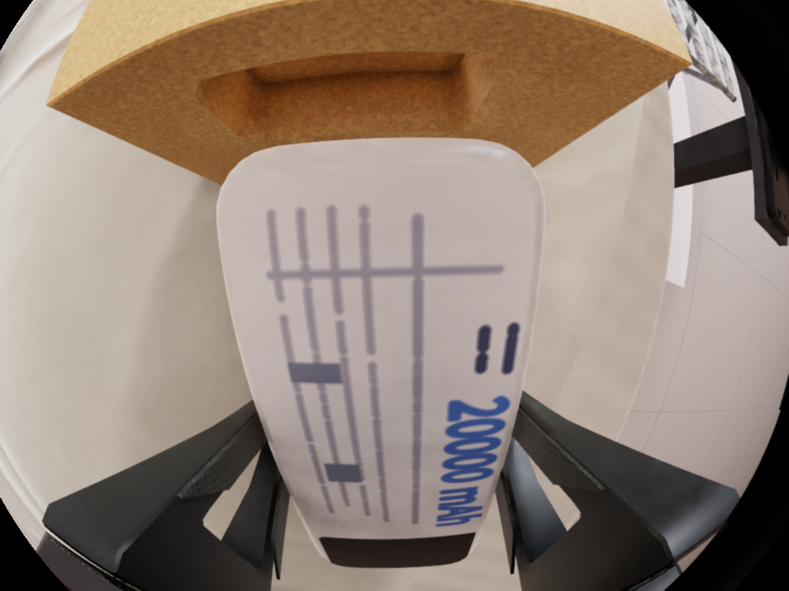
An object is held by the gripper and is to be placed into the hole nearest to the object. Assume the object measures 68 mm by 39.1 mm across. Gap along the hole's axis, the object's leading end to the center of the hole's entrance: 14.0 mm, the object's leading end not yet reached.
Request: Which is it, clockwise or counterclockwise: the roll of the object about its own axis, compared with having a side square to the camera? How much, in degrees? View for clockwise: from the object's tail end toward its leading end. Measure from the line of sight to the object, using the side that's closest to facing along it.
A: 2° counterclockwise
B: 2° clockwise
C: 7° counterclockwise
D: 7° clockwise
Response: A
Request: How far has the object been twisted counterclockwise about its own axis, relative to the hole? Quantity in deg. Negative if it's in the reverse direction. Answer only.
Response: 0
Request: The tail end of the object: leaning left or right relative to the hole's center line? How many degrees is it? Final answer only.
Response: right, 1°
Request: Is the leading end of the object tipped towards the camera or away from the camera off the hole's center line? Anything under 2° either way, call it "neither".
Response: towards
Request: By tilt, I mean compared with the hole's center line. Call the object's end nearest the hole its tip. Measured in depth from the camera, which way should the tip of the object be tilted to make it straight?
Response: Away from the camera
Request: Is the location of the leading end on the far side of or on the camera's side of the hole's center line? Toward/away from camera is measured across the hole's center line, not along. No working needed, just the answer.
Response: camera's side
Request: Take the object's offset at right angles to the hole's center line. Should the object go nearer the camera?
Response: No
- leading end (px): x=378, y=145
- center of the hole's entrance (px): x=345, y=102
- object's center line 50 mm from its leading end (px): x=385, y=346
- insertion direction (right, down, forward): [-0.04, -1.00, -0.03]
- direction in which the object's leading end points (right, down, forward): [-0.02, -0.96, -0.28]
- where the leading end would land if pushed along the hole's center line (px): x=377, y=92
